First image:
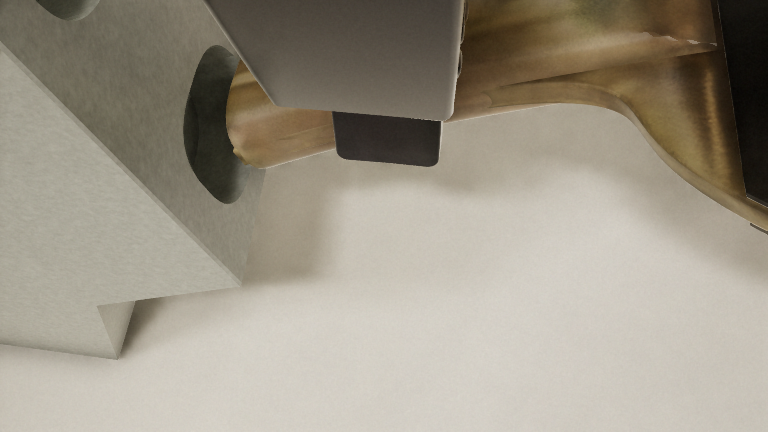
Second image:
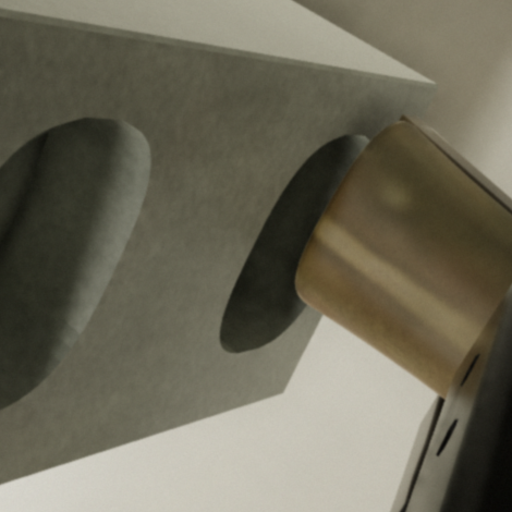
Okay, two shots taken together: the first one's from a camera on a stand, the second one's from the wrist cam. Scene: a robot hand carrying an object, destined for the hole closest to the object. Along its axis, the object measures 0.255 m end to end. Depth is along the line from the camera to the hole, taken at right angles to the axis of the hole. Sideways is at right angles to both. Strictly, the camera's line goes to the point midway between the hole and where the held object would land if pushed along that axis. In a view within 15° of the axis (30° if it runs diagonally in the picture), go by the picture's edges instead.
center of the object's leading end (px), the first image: [253, 105]
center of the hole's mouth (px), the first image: [224, 122]
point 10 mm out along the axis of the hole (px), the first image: [262, 114]
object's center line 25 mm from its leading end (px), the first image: [346, 85]
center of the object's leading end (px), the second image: [356, 204]
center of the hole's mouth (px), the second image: [300, 245]
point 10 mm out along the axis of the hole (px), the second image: [351, 281]
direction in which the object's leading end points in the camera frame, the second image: [-0.70, -0.50, 0.50]
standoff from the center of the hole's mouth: 3.2 mm
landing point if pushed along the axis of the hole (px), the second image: [341, 194]
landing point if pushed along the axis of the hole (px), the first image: [241, 107]
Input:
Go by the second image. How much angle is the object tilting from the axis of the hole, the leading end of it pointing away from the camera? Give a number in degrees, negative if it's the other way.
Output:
+1
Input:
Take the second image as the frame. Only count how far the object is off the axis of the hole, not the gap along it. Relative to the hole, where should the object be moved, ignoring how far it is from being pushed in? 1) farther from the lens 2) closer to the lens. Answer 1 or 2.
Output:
2
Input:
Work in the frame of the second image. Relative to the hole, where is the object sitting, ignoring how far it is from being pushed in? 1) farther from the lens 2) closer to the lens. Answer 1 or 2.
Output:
1
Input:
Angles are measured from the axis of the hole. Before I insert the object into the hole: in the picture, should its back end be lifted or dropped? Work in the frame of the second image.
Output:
Lifted
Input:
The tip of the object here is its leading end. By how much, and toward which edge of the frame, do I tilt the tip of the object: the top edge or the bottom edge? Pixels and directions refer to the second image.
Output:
4° toward the bottom edge
